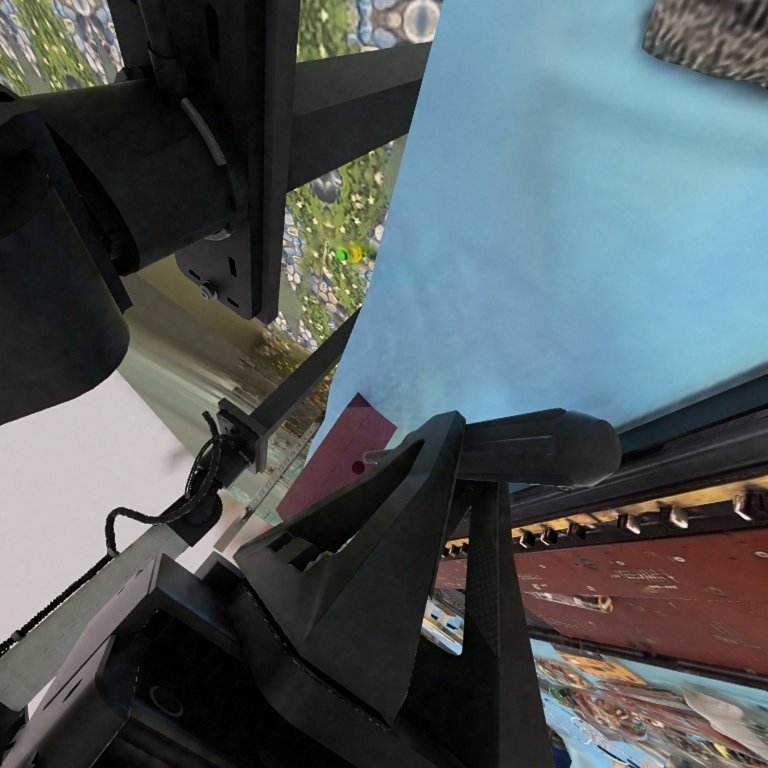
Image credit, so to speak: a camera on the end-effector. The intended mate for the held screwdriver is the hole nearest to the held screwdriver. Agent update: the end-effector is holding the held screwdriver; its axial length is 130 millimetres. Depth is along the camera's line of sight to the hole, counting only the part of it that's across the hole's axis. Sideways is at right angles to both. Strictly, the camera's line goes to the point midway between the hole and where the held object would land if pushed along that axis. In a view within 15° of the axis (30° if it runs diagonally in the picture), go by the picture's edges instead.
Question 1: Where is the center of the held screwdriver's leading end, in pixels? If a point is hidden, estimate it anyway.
(366, 457)

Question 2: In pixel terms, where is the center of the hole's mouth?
(358, 467)

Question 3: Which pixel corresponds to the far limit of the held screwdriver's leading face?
(371, 459)

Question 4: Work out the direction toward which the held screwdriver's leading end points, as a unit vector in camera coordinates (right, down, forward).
[-0.47, 0.21, 0.85]

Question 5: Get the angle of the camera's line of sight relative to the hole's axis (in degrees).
25

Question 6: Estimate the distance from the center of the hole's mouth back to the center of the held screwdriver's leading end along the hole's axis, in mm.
19.8

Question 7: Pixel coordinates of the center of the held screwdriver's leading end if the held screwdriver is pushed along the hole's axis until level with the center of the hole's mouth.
(353, 453)

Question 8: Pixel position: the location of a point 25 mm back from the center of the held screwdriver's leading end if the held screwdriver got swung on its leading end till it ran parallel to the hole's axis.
(387, 464)

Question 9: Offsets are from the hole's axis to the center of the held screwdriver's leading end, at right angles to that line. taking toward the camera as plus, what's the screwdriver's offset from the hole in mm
+6.6 mm

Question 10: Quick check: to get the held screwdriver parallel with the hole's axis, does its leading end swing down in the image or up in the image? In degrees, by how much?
8 degrees up
